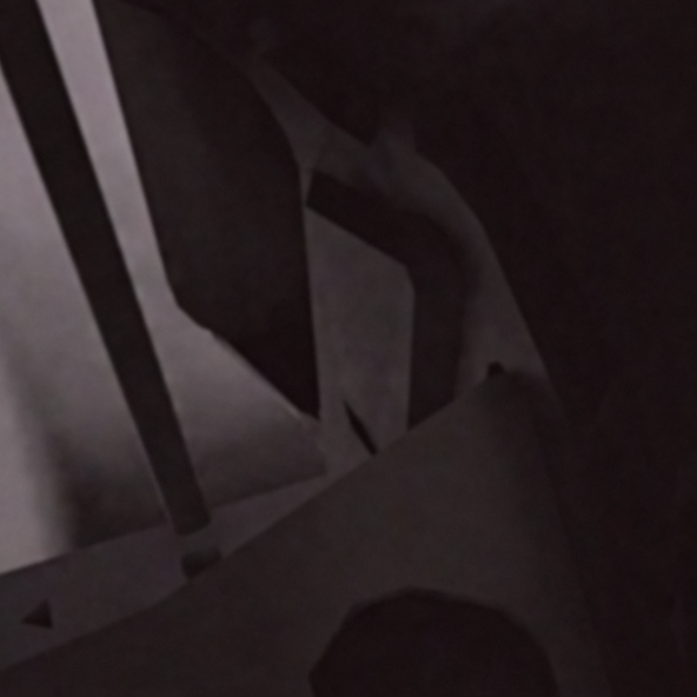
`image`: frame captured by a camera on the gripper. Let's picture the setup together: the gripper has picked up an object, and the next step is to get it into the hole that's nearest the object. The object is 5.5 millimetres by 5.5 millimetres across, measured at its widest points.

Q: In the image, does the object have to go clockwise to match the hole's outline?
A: Yes.
